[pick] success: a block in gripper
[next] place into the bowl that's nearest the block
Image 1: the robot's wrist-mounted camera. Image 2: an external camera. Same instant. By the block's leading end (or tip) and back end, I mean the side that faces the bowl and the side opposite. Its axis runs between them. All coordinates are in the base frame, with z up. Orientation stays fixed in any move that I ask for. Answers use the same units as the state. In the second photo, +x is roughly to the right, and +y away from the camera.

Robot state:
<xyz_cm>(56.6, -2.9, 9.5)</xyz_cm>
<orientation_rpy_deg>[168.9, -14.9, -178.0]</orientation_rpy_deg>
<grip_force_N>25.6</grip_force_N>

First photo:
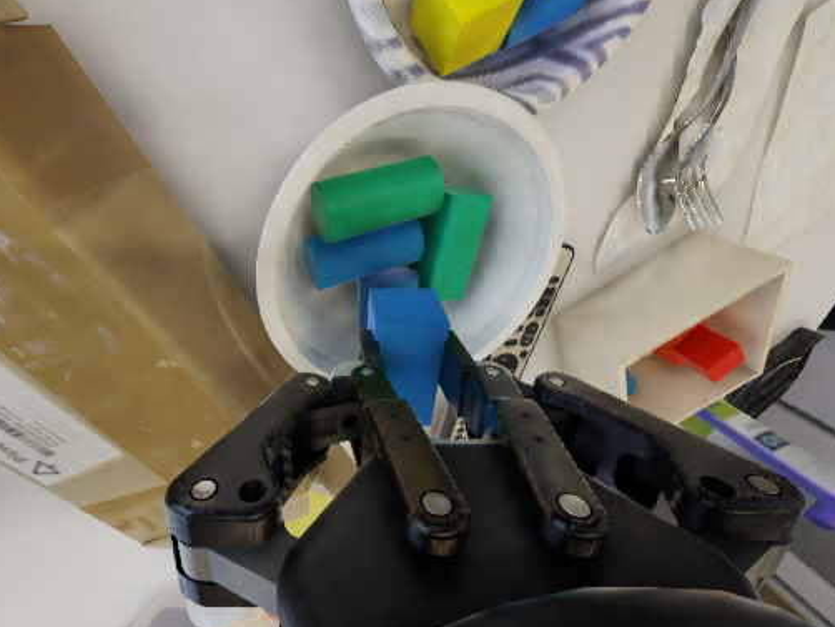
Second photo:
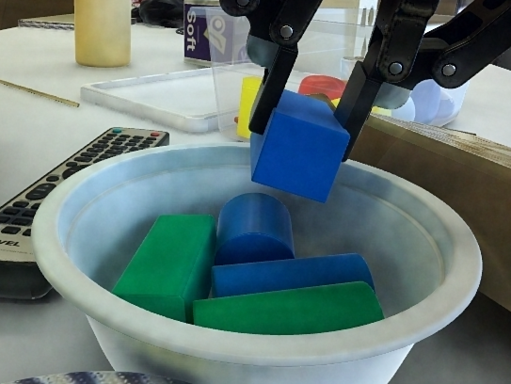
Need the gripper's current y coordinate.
-2.9 cm
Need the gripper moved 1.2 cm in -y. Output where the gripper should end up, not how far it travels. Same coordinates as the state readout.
(56.6, -4.1, 9.5)
